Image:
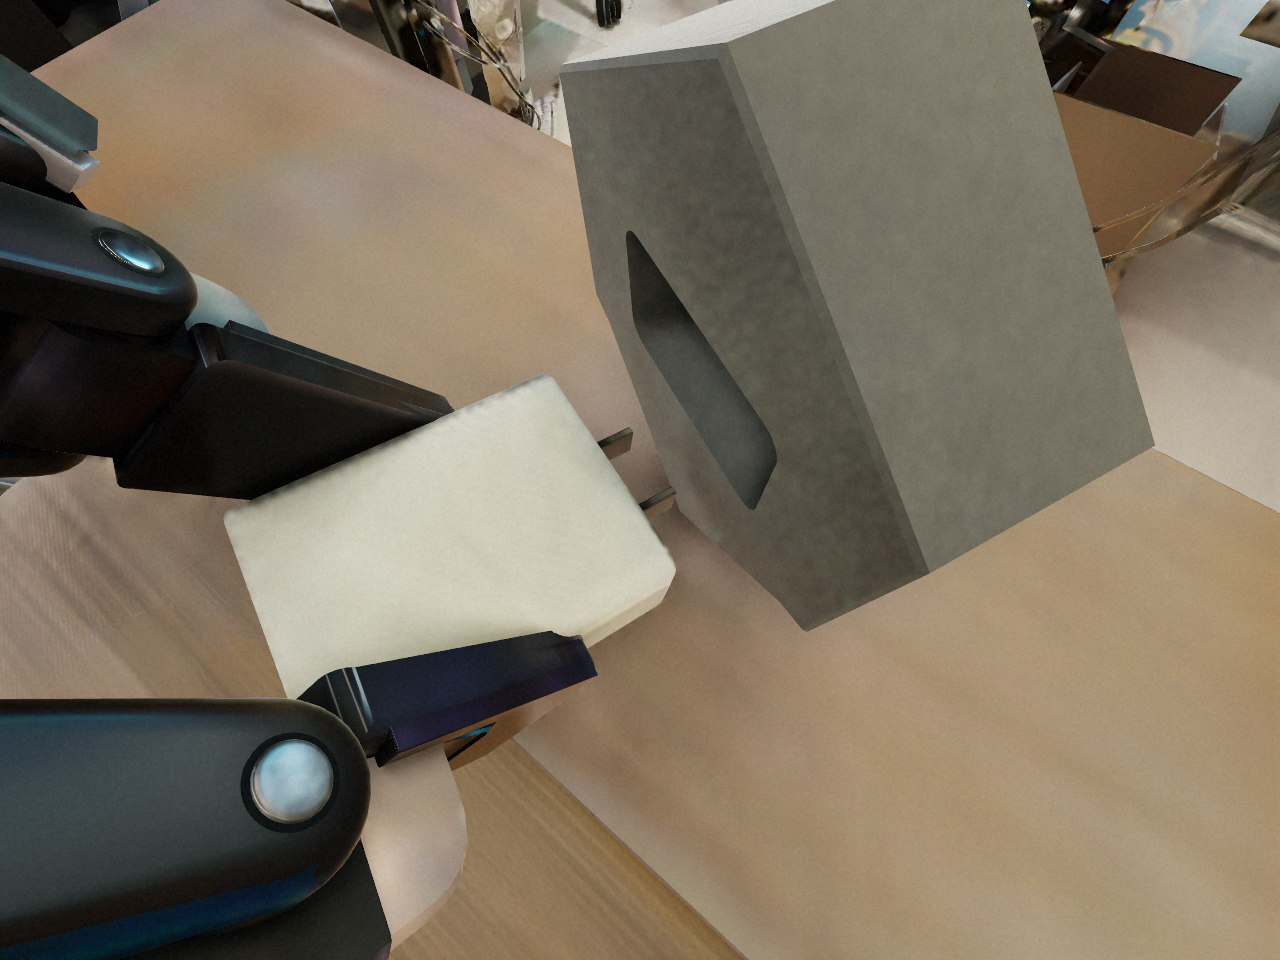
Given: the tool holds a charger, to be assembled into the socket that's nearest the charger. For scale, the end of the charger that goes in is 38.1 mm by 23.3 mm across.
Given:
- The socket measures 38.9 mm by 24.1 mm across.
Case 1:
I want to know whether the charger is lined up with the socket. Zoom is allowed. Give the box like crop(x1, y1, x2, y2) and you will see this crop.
crop(60, 0, 850, 790)
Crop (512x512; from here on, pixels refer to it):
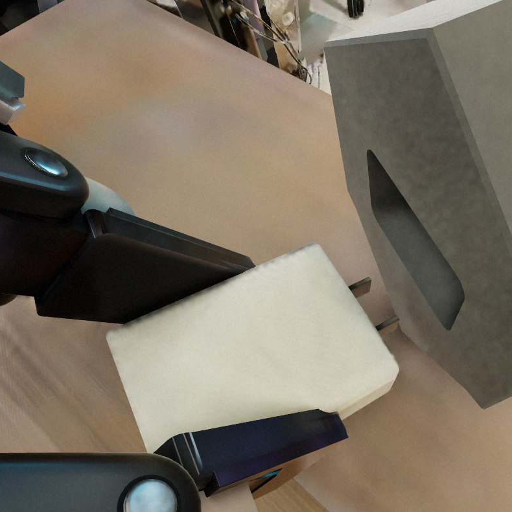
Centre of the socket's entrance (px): (409, 243)
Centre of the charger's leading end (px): (382, 302)
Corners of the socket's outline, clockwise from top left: (365, 141), (468, 292), (448, 335), (371, 213)
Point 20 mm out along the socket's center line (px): (326, 283)
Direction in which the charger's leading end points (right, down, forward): [0.84, -0.45, 0.31]
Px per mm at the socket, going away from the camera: 1.4
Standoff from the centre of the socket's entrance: 8.5 mm
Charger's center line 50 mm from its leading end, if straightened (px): (197, 394)
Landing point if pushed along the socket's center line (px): (411, 288)

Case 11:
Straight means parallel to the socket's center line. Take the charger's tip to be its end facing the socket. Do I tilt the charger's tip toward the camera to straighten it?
Yes.

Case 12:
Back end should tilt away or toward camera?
away

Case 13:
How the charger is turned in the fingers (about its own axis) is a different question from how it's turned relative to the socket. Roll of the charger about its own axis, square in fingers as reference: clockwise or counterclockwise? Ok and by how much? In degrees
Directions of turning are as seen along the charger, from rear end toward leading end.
Clockwise, 2°

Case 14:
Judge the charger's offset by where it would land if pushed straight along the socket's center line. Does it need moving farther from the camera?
No.

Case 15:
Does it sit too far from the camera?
Yes.

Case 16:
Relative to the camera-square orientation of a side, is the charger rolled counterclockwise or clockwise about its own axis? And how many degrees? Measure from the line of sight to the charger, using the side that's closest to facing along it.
Counterclockwise, 21°
